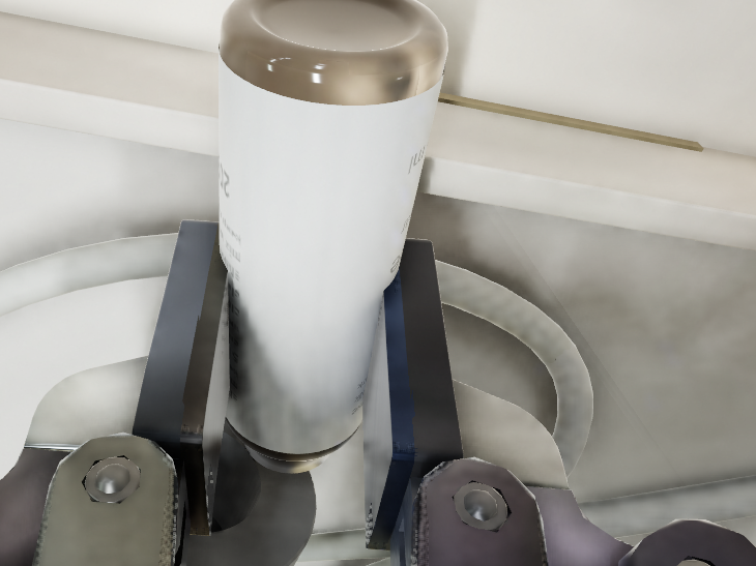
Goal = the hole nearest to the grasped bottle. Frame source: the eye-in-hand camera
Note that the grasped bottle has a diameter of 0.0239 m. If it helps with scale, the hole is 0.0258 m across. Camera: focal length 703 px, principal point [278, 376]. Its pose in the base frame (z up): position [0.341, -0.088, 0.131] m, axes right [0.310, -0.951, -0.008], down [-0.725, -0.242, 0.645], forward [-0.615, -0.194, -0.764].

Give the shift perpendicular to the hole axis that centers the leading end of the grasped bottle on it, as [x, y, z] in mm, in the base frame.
[0.0, 14.3, 2.6]
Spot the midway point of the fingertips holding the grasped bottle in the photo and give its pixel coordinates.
[304, 284]
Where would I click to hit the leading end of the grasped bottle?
[288, 435]
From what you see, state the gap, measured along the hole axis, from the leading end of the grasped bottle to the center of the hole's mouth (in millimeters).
12
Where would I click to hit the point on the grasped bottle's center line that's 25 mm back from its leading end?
[300, 332]
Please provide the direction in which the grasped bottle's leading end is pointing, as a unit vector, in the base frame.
[-0.96, -0.25, -0.13]
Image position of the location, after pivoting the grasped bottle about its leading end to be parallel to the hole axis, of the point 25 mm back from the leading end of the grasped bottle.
[340, 325]
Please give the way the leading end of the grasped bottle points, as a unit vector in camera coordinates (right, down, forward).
[-0.06, 0.67, 0.74]
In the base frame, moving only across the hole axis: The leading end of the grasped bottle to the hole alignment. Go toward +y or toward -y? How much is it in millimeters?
14 mm +y
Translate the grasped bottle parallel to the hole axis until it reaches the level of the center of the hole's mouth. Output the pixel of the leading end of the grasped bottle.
[268, 478]
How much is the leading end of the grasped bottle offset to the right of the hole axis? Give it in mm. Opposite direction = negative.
13
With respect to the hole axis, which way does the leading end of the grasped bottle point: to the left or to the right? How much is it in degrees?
12 deg right
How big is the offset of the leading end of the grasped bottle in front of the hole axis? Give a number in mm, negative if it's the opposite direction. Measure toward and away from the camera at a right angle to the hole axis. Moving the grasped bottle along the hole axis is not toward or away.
-6
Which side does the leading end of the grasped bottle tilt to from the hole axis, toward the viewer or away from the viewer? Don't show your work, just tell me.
away
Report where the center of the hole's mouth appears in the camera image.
[191, 472]
